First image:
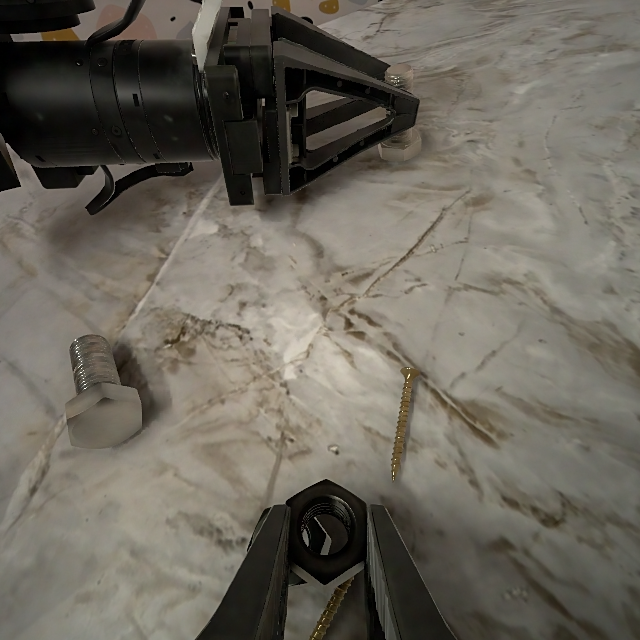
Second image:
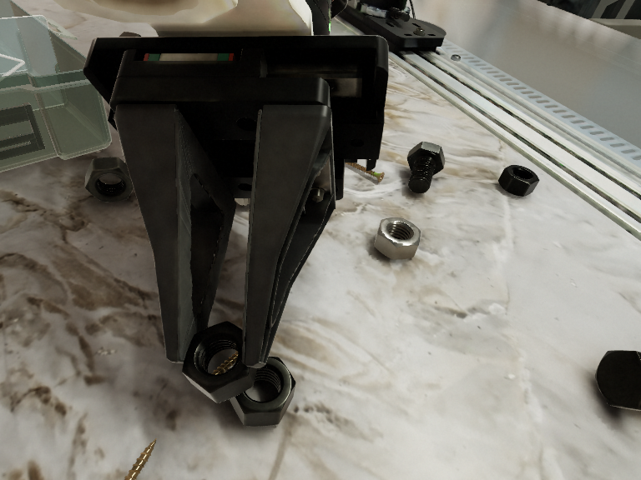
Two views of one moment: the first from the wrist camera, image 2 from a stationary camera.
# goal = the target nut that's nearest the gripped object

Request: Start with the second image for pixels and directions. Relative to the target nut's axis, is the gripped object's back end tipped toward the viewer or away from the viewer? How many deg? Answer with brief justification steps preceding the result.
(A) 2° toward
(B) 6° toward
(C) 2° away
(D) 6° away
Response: Leading end at (226, 367)
10 mm back along its center line: (219, 355)
If it were straight, that would be at (225, 352)
The difference has a component of 3.0 px toward the viewer
At about 2.82 px/mm, that's 3.0 / 2.82 = 1.1 mm
Its back end leans asin(1.1 / 10) = 6° that way, so its leading end points away from the viewer
So: B
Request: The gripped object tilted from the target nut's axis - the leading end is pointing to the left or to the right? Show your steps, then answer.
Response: Leading end at (226, 367)
10 mm back along its center line: (219, 355)
If it were straight, that would be at (225, 352)
The difference has a component of 5.9 px to the left
At about 3.24 px/mm, that's 5.9 / 3.24 = 1.8 mm
Its back end leans asin(1.8 / 10) = 10° that way, so its leading end points to the right
So: Right
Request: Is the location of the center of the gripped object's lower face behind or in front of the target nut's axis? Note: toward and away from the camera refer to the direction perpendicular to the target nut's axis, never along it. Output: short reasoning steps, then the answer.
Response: The second image: leading end at (226, 367), target nut at (262, 382)
The first image: leading end at (325, 540), target nut at (285, 543)
Let g be the gap along the axis, d the offset away from the second image's camera, and s the offset to the right in the second image
s ≈ -12.3 mm
In the second image it looks 4.2 mm out along the axis: 0.45 g + 0.89 d + 0.08 s = 4.2
In the first image it looks -9.2 mm out along the axis: 0.27 g - 0.57 d + 0.78 s = -9.2
Solving: g = 6.7 mm, d = 2.5 mm
So: Behind
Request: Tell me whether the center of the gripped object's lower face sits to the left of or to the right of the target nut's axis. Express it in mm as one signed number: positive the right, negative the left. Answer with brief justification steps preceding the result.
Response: Leading end at (226, 367), target nut at (262, 382)
Gap along the axis ≈ 6.6 mm
Pushed straight on, it lands at (227, 377)
Its miss has a component of 35.9 px to the left
Scale that way ≈ 2.93 px/mm
Offset = 35.9 / 2.93 = 12.3 mm
So: -12.3
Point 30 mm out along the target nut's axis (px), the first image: (253, 524)
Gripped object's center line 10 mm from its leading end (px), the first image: (325, 528)
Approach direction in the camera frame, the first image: [0.17, 0.60, 0.79]
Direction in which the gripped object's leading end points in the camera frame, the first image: [0.00, 0.71, 0.71]
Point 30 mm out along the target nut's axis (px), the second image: (266, 334)
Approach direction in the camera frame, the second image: [-0.13, 0.72, 0.68]
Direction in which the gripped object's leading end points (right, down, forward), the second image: [0.03, 0.63, 0.77]
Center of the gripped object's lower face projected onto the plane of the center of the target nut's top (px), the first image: (328, 543)
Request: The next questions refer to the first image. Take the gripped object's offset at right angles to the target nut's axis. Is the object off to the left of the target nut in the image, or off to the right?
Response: It's off to the right.
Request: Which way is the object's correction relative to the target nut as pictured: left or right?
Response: Left
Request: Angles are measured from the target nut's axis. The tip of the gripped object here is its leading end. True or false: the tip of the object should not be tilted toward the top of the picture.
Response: False
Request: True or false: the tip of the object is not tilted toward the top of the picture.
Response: True
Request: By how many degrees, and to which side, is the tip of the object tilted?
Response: 9° to the left
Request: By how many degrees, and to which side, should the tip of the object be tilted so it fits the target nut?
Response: 9° to the right
